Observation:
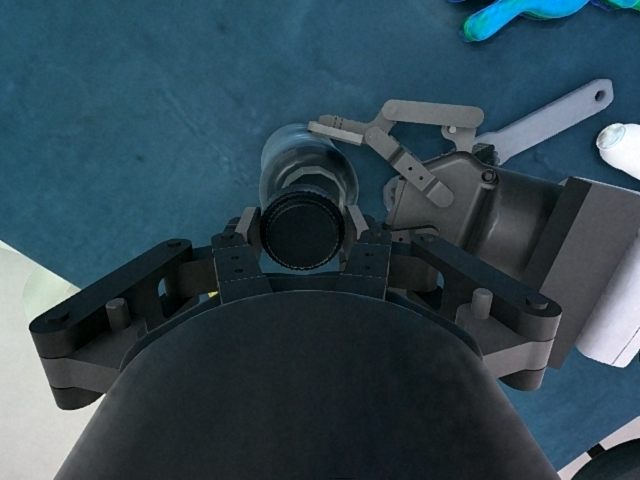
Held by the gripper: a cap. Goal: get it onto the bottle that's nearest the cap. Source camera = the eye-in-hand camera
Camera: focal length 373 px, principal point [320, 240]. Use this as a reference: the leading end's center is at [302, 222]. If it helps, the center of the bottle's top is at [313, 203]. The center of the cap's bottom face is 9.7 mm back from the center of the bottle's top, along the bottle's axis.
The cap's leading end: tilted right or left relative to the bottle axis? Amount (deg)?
Right, 4°
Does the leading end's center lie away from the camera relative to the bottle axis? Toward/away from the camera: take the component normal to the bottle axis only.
Yes
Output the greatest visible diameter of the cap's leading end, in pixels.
81 px
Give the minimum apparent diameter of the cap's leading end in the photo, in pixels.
76 px
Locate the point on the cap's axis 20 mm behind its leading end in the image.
[302, 237]
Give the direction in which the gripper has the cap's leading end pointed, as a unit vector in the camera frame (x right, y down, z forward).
[-0.04, -0.38, 0.92]
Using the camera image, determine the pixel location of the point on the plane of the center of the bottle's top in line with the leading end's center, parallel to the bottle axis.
[301, 216]
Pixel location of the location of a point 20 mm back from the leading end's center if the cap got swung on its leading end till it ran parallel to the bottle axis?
[304, 237]
